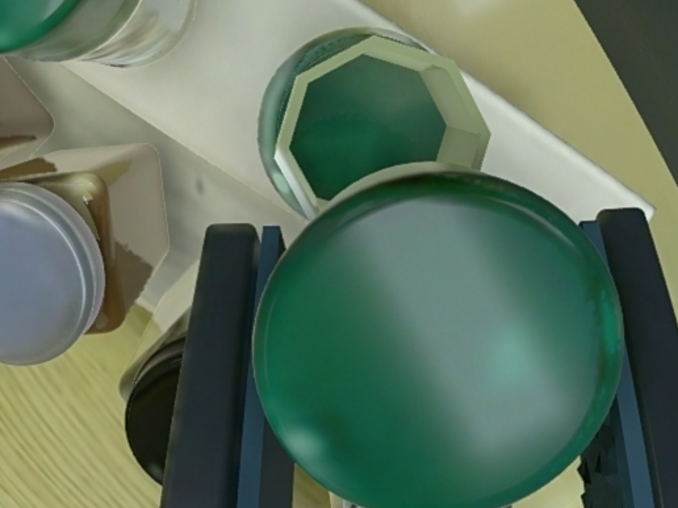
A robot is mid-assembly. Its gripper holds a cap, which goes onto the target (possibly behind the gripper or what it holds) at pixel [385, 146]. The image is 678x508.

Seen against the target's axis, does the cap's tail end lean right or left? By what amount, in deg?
left, 8°
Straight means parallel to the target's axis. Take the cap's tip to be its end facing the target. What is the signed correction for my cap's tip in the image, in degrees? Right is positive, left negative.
-8°
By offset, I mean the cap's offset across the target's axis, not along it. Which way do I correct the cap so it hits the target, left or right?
left
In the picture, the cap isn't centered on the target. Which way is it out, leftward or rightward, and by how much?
Rightward, 3.9 mm
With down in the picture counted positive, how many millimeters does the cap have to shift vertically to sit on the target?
-18.2 mm
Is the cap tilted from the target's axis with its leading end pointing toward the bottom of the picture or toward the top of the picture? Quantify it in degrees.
down, 3°
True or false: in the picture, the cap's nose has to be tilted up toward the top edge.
True
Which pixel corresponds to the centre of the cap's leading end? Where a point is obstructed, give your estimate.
[428, 301]
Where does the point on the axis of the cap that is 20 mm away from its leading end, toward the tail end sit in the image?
[440, 355]
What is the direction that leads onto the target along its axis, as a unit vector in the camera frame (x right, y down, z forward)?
[-0.10, -0.06, 0.99]
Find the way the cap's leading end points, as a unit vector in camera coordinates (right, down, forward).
[0.04, 0.00, 1.00]
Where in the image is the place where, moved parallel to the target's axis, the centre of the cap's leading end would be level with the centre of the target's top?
[413, 279]
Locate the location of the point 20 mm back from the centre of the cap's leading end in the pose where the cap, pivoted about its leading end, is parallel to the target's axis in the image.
[469, 365]
